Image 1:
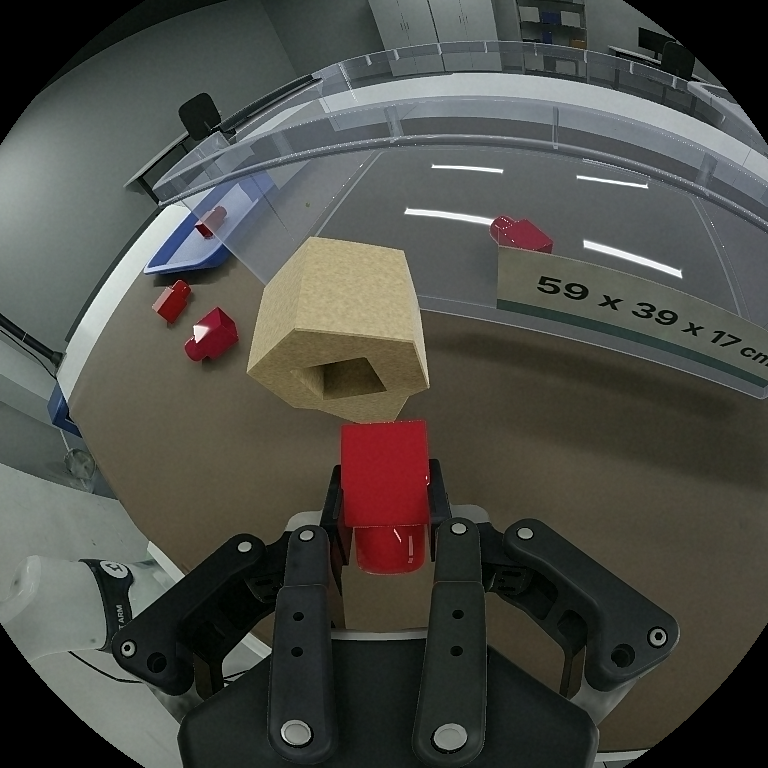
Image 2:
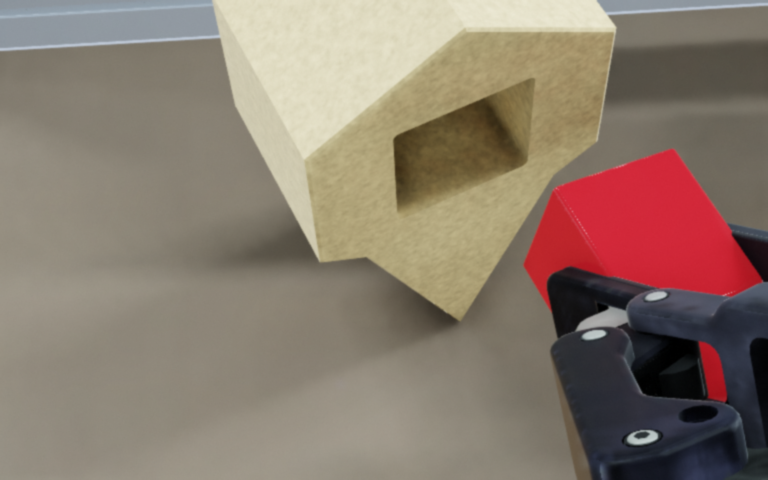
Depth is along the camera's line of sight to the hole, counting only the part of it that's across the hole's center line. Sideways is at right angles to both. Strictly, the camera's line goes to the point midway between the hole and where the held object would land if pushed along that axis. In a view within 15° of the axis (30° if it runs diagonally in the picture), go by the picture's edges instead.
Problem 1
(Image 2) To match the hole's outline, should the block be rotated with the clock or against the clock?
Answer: against
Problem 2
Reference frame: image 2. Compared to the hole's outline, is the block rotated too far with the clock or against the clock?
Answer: with
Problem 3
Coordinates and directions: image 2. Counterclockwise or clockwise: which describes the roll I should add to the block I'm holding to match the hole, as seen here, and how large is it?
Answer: Counterclockwise, 10°.
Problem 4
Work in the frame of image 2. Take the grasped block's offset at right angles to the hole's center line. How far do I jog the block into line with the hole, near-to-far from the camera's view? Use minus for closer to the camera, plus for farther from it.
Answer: -8.2 mm
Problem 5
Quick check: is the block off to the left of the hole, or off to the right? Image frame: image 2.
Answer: It's off to the right.
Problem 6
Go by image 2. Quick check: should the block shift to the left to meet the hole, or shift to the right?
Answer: It should shift to the left.
